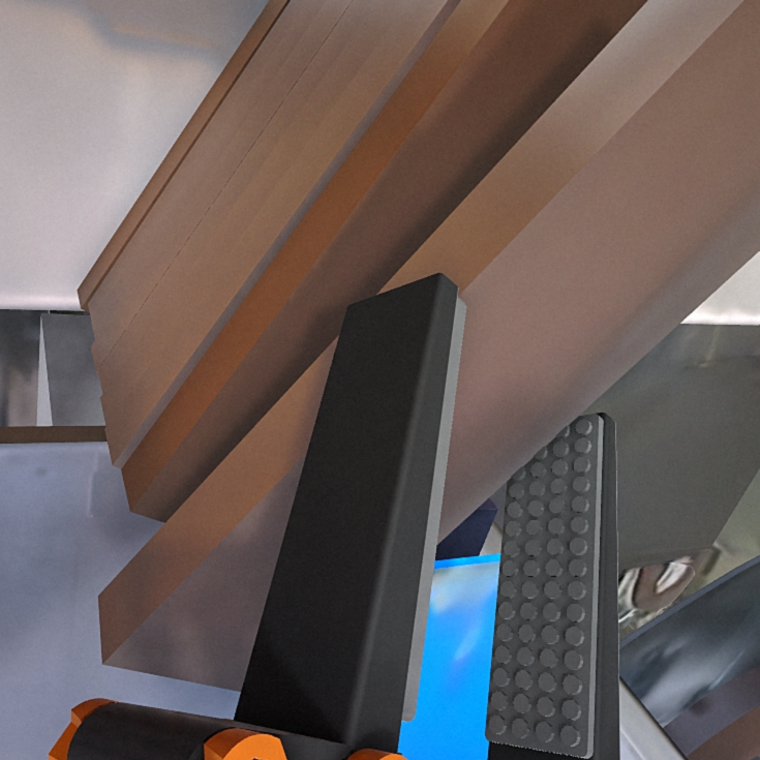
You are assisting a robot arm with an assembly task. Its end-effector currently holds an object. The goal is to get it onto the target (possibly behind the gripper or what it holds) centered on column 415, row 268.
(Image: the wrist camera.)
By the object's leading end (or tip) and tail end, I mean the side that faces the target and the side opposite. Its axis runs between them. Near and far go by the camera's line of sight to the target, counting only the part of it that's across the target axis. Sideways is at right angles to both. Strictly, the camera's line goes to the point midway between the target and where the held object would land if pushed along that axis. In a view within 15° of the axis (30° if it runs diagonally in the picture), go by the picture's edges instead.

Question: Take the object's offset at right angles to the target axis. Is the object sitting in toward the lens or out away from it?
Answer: in

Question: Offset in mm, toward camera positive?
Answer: 1 mm

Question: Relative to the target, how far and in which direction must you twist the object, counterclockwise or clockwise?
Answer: Twist it 2° counterclockwise.

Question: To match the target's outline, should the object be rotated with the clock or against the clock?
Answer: against

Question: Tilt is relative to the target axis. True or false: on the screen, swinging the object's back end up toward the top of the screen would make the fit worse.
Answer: False

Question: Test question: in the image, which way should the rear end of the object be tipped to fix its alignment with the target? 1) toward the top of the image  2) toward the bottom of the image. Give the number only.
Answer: 1
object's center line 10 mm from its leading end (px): [459, 387]
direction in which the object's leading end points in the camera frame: [-0.32, -0.60, 0.74]
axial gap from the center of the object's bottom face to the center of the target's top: 30 mm
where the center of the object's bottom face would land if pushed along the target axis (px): [380, 299]
